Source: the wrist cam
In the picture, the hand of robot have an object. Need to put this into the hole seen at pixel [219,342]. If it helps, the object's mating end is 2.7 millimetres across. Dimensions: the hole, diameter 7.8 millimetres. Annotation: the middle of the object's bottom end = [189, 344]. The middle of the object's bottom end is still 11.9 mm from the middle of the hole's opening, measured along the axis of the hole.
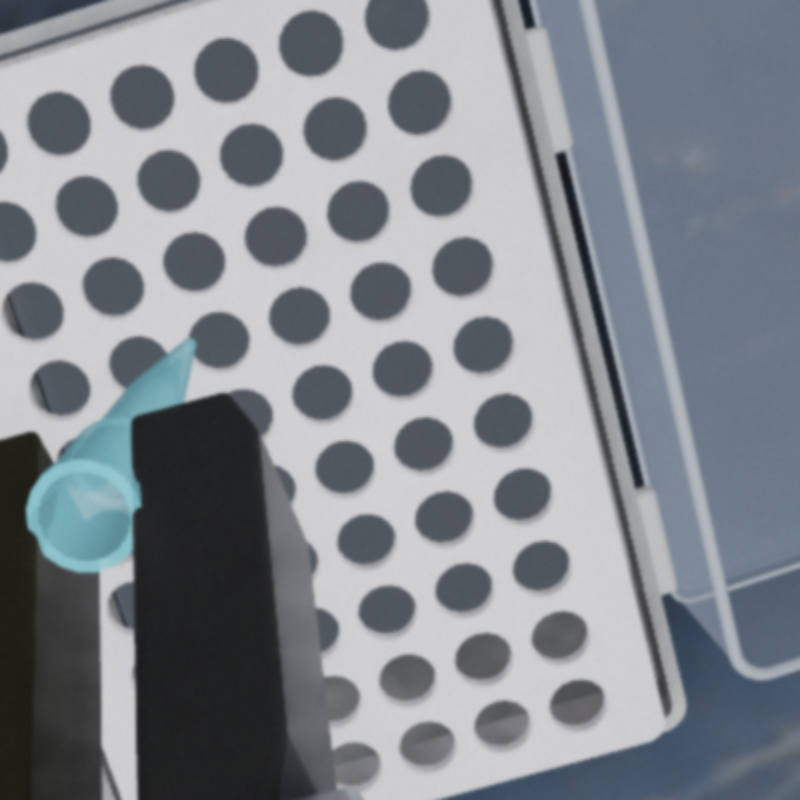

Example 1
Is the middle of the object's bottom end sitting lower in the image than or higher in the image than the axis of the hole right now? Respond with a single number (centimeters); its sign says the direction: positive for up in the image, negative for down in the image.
+0.28

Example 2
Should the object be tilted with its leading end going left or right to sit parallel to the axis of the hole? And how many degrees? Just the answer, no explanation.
left, 6.7 degrees

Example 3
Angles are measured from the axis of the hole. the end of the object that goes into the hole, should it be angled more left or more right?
left

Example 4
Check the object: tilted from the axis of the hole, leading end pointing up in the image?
no

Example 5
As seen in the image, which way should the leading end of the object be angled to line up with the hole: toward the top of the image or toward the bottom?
top

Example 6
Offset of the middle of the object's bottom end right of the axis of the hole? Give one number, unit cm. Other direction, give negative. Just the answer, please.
-0.37

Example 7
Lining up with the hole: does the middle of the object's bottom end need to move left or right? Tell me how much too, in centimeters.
right, 0.37 cm

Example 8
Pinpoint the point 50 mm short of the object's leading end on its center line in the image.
[122, 452]

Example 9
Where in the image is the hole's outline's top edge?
[219, 312]

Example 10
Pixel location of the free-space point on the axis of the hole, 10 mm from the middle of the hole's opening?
[220, 363]

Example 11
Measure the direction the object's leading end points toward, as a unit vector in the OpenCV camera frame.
[0.11, -0.27, 0.96]

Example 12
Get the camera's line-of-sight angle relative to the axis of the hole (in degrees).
14.4 degrees

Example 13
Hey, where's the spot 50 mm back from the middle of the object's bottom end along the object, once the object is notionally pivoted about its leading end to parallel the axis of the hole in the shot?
[187, 482]

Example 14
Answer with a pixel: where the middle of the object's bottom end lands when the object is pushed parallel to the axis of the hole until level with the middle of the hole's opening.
[189, 320]
